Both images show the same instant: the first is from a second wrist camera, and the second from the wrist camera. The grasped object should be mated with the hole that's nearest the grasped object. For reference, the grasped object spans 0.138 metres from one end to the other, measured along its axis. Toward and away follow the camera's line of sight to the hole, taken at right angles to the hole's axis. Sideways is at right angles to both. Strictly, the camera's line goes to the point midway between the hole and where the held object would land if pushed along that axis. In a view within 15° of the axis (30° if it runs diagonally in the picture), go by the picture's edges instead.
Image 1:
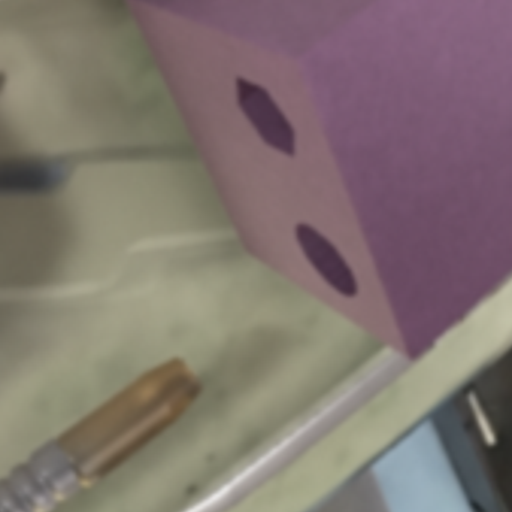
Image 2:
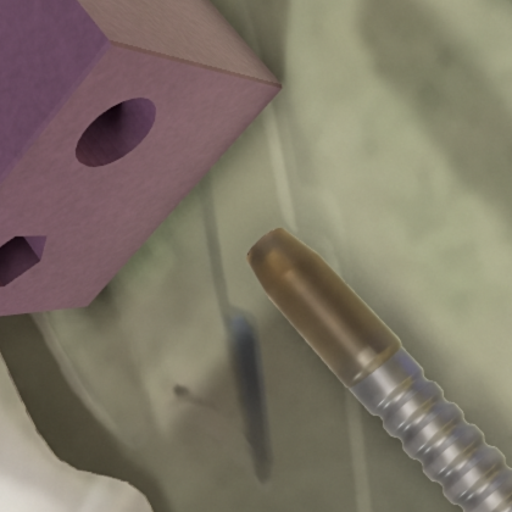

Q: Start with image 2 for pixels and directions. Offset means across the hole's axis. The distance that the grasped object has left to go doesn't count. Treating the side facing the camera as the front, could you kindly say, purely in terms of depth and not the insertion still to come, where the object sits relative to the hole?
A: Behind it
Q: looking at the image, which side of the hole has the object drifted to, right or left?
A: right
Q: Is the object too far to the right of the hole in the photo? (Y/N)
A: Y
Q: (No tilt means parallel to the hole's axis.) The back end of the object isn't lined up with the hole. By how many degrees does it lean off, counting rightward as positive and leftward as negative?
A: +3.5°
